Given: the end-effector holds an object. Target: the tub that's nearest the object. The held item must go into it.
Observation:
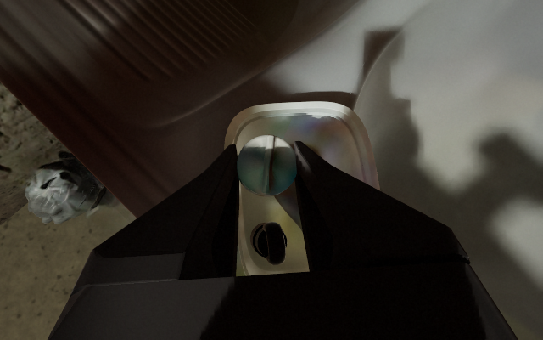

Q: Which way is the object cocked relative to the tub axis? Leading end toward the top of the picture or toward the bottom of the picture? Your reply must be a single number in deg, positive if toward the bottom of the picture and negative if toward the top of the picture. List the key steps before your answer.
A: Leading end at x=265, y=167
10 mm back along its center line: x=267, y=164
If it were straight, that would be at x=268, y=162
The difference has a component of 2.2 px toward the bottom of the picture
At about 2.29 px/mm, that's 2.2 / 2.29 = 1.0 mm
Its back end leans asin(1.0 / 10) = 6° that way, so its leading end points toward the top of the picture
Answer: -6

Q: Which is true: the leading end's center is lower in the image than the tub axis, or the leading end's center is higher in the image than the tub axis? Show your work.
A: Leading end at x=265, y=167, tub at x=306, y=197
Gap along the axis ≈ 28.0 mm
Pushed straight in, it lands at x=259, y=177
Its miss has a component of 19.0 px toward the top of the picture
Scale that way ≈ 1.76 px/mm
Offset = 19.0 / 1.76 = 10.8 mm
Answer: Higher
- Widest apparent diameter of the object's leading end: 59 px
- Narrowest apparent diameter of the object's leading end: 58 px
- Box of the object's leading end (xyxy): [236, 138, 294, 196]
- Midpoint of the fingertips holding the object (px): x=265, y=154
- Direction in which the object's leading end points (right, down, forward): [-0.10, 0.10, 0.99]
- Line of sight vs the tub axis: 16 degrees
